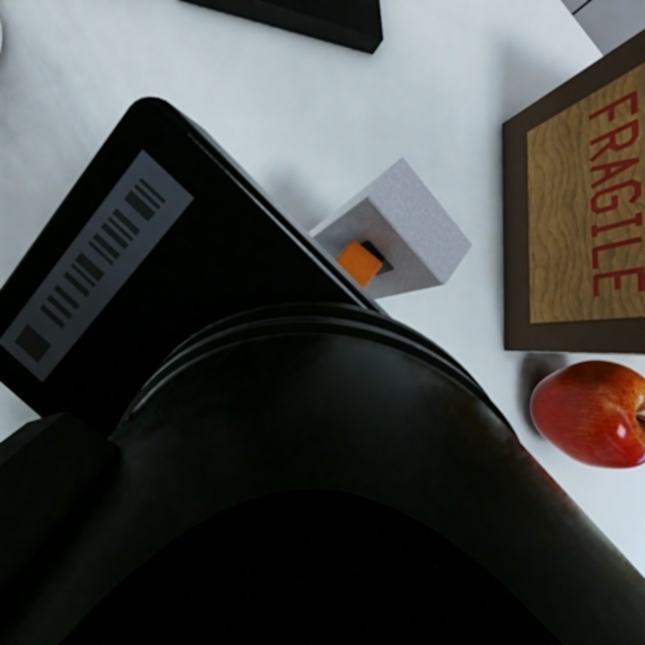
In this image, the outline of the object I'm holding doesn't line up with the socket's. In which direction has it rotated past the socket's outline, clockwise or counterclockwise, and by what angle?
Counterclockwise, 15.2°.
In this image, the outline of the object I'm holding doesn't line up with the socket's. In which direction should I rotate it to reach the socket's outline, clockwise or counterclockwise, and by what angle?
Clockwise, 15.2°.
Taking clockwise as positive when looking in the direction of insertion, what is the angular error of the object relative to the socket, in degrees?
-15.2°
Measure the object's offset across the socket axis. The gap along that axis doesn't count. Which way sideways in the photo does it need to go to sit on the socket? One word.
right
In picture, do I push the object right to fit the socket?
Yes
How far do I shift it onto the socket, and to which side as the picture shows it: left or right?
2.4 mm to the right
